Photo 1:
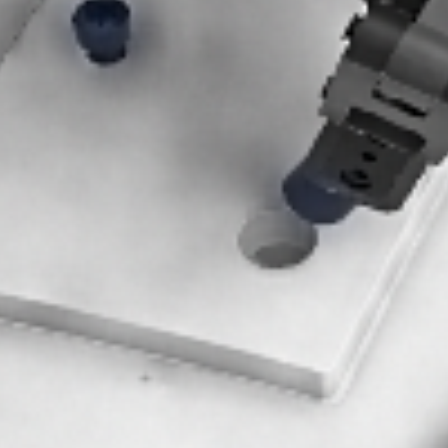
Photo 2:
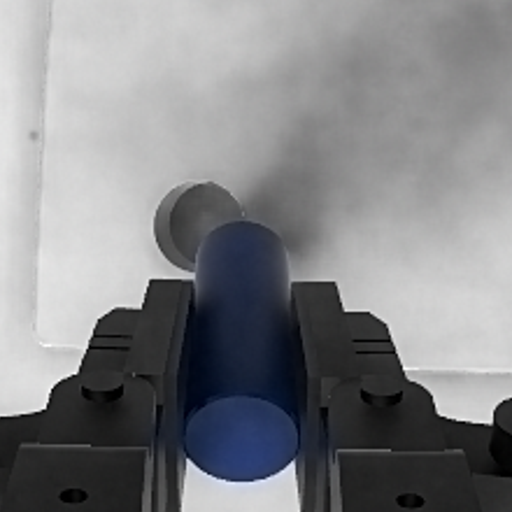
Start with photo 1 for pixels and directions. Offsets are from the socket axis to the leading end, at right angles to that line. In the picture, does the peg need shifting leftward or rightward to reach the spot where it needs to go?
It needs shifting leftward.
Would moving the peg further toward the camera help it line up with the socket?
Yes
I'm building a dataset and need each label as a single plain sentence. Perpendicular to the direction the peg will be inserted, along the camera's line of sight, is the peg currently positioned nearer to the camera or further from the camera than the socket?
It is positioned further from the camera.
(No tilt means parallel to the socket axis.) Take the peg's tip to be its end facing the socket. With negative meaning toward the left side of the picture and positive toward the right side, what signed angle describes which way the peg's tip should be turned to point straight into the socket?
+27.1°
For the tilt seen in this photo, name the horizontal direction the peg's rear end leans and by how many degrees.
Right, 27.1°
